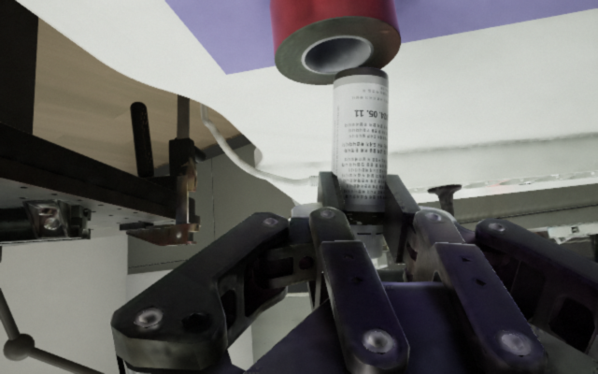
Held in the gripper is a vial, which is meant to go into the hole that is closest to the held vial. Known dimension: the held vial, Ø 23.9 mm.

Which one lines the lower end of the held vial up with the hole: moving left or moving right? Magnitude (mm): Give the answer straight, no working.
Left, 8.8 mm
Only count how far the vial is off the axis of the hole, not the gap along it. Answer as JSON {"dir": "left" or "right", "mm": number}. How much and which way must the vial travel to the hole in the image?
{"dir": "left", "mm": 8.8}
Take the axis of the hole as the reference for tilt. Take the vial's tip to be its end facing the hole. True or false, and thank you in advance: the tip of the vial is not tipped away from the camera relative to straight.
True
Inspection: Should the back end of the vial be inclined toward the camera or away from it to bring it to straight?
The back end should be inclined 8° toward the camera.
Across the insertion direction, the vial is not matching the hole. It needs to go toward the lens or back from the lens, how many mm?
Toward the lens, 11.4 mm.
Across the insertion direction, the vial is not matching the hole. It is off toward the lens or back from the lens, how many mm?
Back from the lens, 11.4 mm.
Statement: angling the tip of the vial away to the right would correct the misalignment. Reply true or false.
false
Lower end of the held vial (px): (360, 75)
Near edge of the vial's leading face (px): (360, 65)
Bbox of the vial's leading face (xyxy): [333, 65, 388, 83]
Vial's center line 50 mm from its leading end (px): (358, 190)
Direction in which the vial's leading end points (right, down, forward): [0.03, -1.00, 0.04]
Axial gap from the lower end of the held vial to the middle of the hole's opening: 4.2 mm
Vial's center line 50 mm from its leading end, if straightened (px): (375, 187)
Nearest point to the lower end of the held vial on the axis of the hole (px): (338, 66)
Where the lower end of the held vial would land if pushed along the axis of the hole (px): (359, 66)
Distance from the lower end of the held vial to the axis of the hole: 14.4 mm
